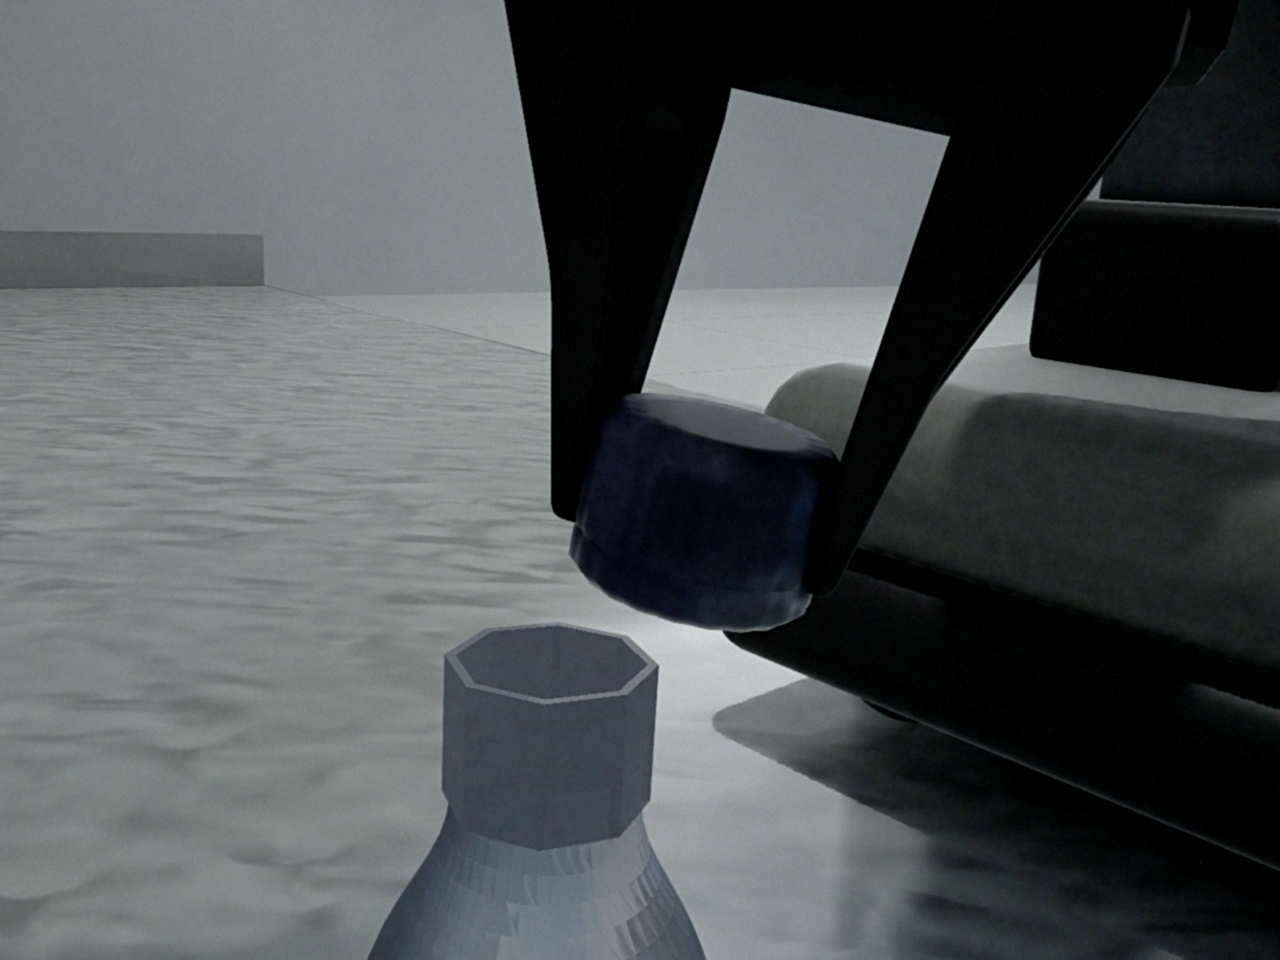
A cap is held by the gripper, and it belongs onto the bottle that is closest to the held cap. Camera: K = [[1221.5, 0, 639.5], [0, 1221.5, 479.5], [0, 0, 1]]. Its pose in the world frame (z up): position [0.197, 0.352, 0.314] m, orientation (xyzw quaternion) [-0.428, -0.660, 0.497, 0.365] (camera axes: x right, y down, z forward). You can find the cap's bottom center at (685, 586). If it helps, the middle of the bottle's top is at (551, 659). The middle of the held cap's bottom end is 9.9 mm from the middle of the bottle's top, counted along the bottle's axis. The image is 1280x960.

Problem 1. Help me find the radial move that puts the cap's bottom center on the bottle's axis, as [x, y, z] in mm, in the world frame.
[11.7, -14.8, 0.0]
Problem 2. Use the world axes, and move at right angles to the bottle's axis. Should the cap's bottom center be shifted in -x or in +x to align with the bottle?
+x
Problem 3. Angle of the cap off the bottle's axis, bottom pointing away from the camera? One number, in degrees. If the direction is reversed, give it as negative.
1
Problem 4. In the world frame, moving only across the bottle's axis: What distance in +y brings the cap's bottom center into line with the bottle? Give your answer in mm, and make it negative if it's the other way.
-14.8
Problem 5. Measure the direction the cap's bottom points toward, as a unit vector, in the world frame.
[0.04, -0.16, -0.99]
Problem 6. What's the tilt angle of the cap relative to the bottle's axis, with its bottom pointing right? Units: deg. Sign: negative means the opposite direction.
-9
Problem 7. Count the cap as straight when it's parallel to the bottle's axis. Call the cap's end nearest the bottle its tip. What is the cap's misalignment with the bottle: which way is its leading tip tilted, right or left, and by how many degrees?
Left, 9 degrees
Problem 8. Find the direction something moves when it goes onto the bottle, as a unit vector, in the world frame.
[0.00, 0.00, -1.00]
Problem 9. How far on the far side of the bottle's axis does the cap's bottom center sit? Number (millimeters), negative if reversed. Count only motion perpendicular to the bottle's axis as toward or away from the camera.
5.5
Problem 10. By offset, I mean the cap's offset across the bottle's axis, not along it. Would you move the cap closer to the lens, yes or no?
Yes
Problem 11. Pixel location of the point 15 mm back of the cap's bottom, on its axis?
(710, 485)
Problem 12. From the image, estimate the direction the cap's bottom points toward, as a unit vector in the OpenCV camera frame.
[-0.22, 0.94, 0.25]
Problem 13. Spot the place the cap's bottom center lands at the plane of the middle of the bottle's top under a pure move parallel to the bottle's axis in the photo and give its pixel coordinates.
(681, 651)
